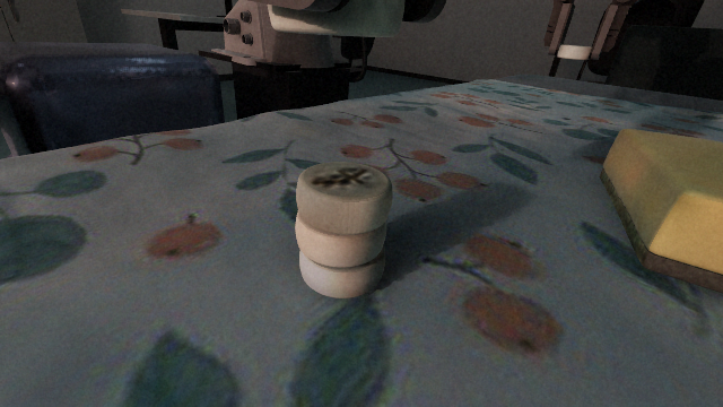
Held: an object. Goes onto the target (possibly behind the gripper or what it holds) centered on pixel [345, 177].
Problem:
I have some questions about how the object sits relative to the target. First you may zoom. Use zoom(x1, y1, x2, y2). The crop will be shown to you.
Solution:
zoom(160, 0, 530, 370)
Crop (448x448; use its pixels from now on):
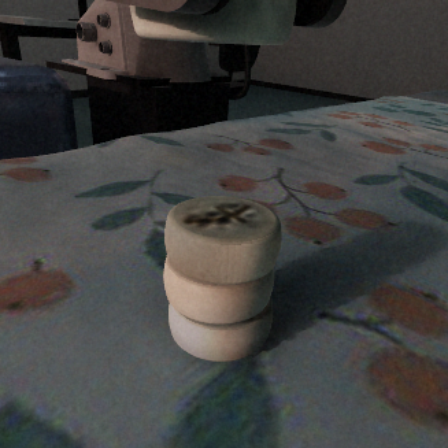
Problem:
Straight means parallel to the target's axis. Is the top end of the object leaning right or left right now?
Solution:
Left
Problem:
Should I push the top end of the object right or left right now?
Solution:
Right
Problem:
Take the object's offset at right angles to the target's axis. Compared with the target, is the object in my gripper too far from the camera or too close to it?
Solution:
It's too close to the camera.
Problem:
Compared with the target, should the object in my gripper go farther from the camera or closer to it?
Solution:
It should go farther from the camera.
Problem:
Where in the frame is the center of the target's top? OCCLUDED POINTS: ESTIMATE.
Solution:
(224, 215)
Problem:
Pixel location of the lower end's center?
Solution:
(213, 41)
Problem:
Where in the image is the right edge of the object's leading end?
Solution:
(289, 44)
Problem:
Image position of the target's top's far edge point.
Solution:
(224, 194)
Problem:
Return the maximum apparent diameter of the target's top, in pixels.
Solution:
114
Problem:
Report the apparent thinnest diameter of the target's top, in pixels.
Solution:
47
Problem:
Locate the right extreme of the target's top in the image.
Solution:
(281, 218)
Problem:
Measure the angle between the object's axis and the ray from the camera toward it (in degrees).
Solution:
89
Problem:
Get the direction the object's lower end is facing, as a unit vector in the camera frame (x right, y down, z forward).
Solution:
[-0.04, 0.88, 0.47]
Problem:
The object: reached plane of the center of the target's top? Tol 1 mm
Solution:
No
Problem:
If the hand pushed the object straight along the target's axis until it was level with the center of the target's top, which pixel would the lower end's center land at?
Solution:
(206, 225)
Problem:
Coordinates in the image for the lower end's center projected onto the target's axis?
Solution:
(235, 42)
